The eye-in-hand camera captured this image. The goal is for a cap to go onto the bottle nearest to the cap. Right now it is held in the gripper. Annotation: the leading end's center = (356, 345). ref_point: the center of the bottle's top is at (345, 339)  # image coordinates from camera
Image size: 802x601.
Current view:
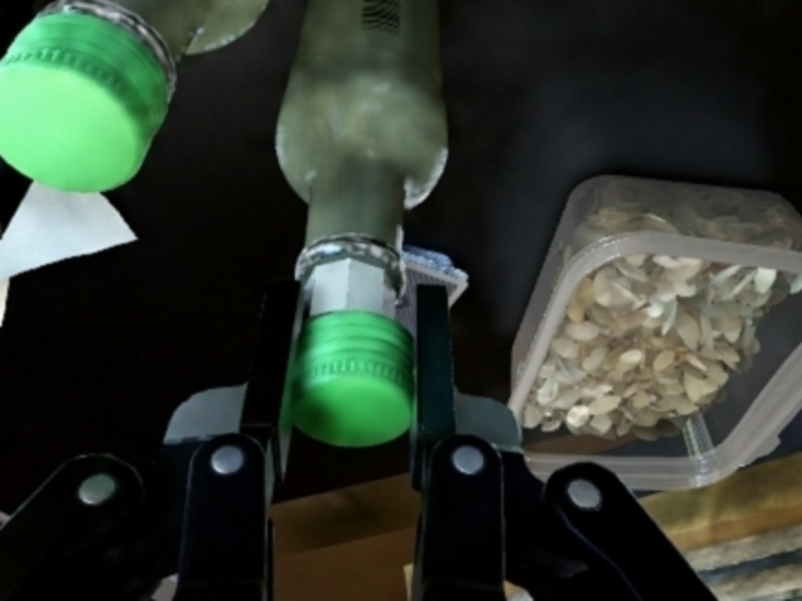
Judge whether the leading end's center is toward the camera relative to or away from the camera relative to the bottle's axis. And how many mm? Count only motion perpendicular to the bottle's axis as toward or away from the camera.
away, 0.1 mm
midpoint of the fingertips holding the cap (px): (358, 316)
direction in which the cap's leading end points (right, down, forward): [-0.01, -0.69, 0.72]
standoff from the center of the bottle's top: 1.1 mm
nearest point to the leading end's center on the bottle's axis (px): (344, 344)
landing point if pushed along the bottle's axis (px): (356, 341)
